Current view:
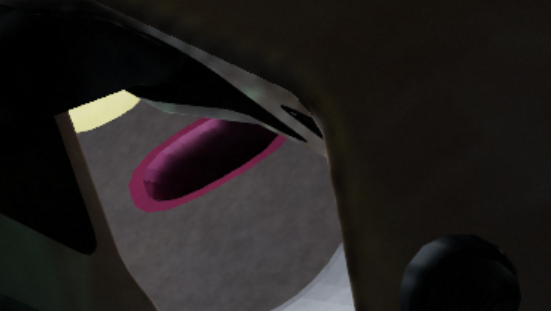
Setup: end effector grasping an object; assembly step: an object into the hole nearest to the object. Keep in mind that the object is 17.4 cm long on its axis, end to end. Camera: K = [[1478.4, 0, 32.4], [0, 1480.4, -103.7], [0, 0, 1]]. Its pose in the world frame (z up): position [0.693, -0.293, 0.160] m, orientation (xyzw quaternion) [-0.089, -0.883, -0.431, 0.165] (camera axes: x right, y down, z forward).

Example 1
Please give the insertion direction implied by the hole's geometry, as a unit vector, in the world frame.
[-0.64, 0.77, 0.00]
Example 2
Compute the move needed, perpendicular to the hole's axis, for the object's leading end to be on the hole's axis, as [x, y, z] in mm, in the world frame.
[-1.0, -0.8, 3.3]
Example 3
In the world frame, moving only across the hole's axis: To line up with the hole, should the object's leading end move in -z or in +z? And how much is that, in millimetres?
3.3 mm +z
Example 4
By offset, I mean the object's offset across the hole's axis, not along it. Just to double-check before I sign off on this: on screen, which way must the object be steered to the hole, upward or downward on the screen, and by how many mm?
Downward, 1.3 mm
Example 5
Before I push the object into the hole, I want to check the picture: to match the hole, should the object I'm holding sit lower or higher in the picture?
lower
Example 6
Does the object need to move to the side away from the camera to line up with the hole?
No
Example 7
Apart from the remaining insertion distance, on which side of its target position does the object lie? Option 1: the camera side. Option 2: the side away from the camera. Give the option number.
2
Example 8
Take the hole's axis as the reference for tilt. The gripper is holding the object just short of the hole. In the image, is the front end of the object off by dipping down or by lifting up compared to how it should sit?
down
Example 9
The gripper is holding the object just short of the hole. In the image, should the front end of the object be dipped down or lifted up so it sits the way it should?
up
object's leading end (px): [113, 112]
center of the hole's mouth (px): [211, 150]
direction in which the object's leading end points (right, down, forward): [0.55, 0.46, 0.70]
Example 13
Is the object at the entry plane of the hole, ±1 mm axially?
no
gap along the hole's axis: 22.2 mm
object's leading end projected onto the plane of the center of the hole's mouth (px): [195, 137]
